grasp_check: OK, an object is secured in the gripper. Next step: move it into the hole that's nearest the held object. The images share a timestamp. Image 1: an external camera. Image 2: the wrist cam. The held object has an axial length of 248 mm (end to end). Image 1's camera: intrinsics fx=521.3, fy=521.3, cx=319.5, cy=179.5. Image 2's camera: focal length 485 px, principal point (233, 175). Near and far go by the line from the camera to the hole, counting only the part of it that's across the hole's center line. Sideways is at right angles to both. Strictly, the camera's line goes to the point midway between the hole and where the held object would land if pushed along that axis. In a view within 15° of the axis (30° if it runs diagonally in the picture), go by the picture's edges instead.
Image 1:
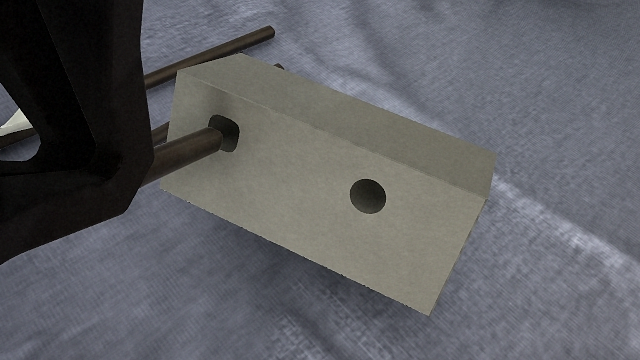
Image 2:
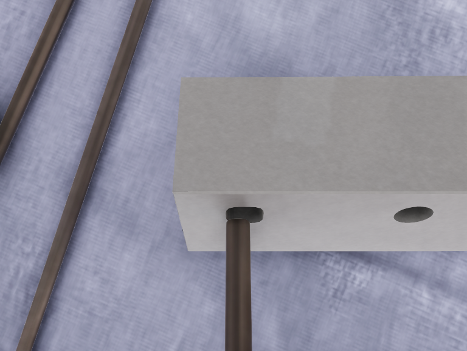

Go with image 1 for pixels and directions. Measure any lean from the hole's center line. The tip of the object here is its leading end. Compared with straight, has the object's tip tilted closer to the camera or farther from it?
Farther from the camera.
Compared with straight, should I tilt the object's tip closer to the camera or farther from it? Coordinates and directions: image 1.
Closer to the camera.
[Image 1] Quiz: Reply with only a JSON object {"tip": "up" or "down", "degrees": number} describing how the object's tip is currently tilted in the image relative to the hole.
{"tip": "down", "degrees": 2.4}
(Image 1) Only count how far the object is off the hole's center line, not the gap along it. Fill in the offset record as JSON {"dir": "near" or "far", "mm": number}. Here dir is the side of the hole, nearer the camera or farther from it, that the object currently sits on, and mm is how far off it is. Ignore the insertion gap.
{"dir": "far", "mm": 2.6}
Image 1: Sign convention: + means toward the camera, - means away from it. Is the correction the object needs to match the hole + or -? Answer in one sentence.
The correction is +.
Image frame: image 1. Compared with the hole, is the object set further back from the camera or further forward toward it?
Further back
